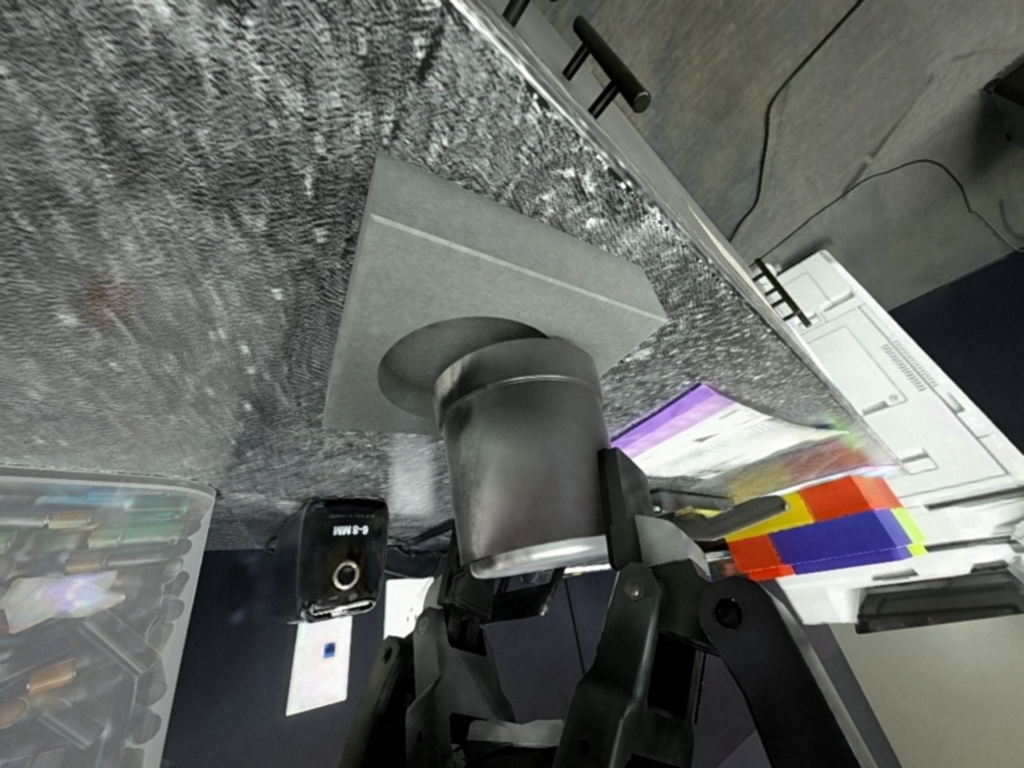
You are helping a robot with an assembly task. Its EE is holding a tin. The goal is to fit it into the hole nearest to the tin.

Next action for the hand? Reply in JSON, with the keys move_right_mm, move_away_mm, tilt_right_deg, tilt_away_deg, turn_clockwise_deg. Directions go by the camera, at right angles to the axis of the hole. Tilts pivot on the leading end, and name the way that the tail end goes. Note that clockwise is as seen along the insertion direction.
{"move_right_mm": -18.4, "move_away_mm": -8.4, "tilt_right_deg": 0, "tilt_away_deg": -1, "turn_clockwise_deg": 0}
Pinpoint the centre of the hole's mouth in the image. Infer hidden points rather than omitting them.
(472, 379)
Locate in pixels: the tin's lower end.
(515, 389)
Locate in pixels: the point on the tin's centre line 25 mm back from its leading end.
(525, 440)
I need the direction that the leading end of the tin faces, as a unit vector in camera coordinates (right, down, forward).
[-0.15, -0.85, 0.51]
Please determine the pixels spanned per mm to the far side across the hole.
1.3
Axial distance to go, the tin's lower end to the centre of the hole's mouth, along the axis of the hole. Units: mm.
3.3 mm
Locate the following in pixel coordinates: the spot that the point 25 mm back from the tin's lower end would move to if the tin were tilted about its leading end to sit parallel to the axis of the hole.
(524, 440)
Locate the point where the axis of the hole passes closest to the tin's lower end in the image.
(473, 386)
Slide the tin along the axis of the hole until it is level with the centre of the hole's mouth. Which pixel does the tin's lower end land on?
(514, 383)
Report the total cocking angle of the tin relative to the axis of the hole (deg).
1
